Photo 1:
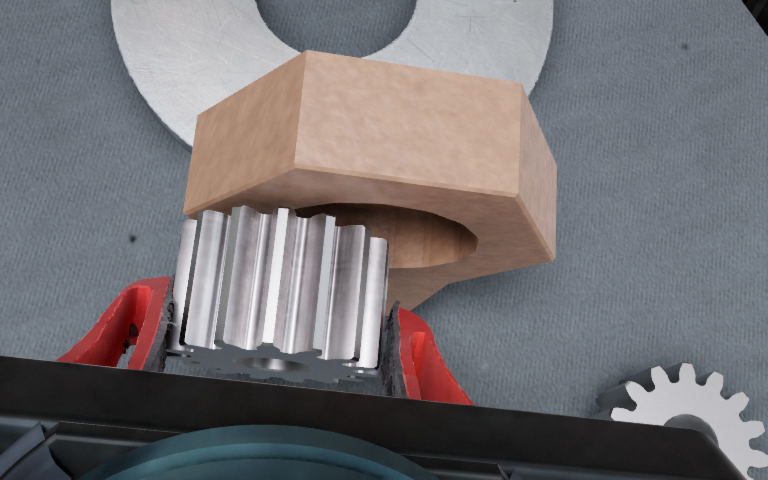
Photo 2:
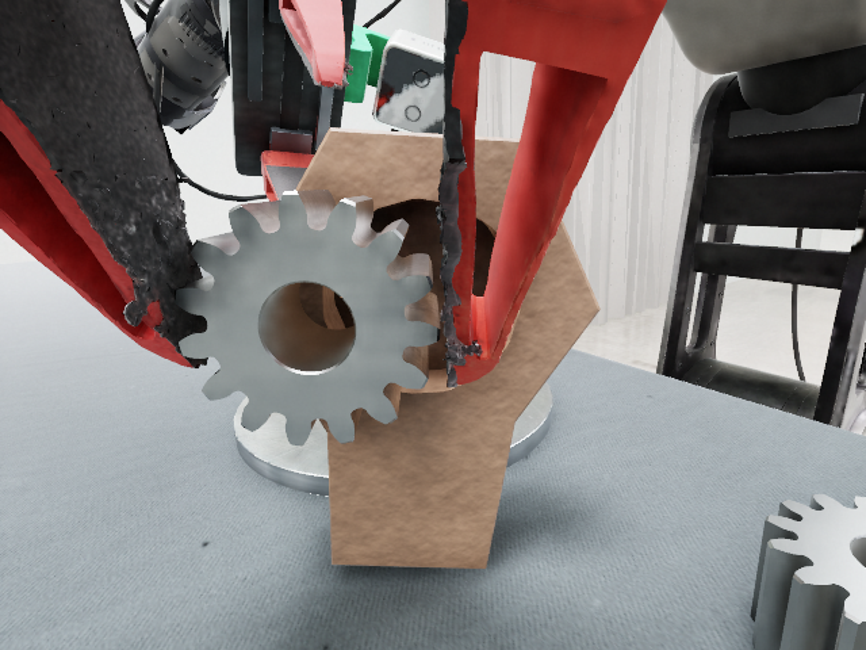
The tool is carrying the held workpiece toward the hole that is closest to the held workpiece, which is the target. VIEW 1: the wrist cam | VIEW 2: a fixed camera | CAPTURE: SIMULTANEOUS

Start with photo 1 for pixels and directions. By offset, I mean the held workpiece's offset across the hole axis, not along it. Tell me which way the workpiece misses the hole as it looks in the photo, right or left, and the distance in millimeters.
Left, 18 millimeters
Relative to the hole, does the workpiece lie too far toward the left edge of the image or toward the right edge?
It lies too far toward the left edge.
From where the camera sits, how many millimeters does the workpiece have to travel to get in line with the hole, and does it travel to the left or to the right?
18 mm, to the right
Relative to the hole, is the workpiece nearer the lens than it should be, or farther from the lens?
Nearer
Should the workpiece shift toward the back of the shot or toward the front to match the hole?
Toward the back
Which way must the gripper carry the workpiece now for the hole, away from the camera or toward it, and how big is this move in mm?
Away from the camera, 3 mm.
